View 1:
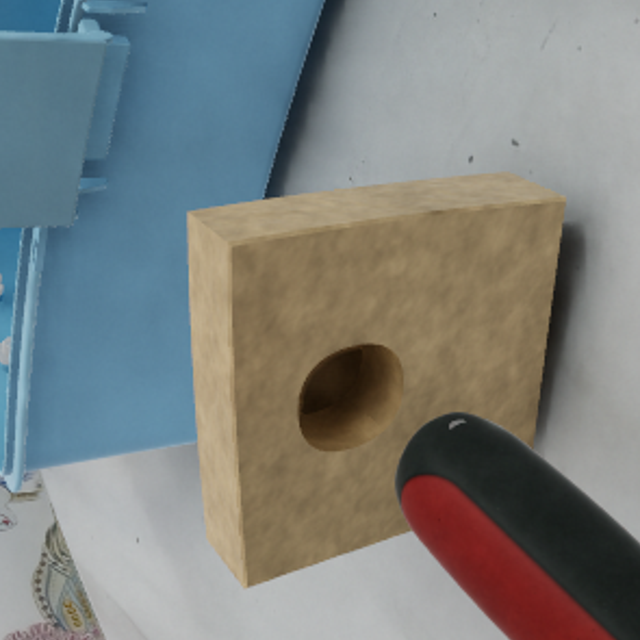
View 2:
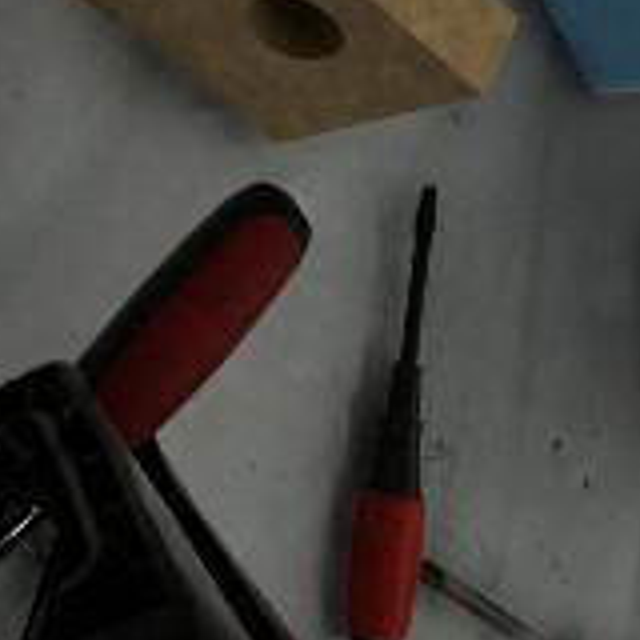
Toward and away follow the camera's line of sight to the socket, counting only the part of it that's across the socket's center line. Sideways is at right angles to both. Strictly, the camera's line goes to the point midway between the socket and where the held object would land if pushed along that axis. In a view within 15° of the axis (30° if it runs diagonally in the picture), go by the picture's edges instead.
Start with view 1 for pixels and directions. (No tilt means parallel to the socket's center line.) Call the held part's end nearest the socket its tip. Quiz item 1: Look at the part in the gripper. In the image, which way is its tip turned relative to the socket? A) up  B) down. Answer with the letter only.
A
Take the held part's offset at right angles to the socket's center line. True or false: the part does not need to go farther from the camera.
False
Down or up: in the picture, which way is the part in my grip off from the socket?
up
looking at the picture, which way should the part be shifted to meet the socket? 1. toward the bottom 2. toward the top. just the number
1
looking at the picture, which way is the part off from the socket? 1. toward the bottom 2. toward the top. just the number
2
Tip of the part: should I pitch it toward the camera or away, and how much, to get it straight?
Away, 16°
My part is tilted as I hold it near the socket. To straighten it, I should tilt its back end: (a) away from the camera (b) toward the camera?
b
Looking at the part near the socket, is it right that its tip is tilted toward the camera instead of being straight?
Yes
